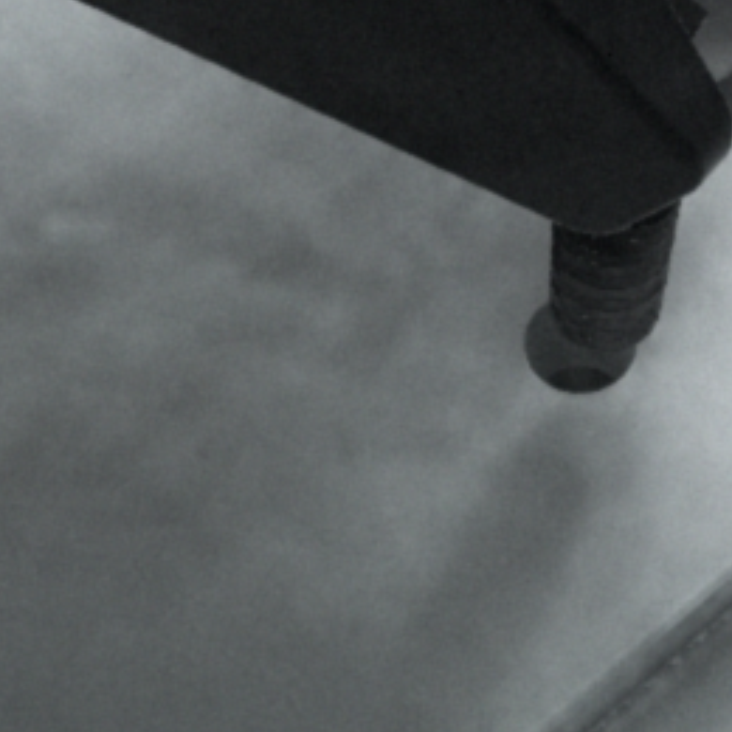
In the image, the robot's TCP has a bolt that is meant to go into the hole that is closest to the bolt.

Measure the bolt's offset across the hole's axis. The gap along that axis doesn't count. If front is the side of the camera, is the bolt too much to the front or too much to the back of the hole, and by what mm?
Too much to the front, 1.6 mm.
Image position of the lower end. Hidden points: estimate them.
(605, 308)
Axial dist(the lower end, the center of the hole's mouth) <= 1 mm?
No
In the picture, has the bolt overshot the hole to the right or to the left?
It has overshot to the right.
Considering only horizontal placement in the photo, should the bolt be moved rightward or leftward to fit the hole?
It should be moved leftward.
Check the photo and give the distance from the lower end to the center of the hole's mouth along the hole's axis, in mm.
8.9 mm
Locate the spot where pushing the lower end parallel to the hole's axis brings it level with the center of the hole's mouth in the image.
(602, 360)
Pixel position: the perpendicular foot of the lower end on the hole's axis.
(582, 288)
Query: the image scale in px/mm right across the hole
12.4
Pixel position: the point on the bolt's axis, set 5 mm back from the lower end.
(609, 268)
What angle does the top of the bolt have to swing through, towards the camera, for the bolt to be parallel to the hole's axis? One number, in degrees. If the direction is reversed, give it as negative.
5
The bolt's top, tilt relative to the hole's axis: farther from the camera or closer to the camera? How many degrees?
Farther, 5 degrees
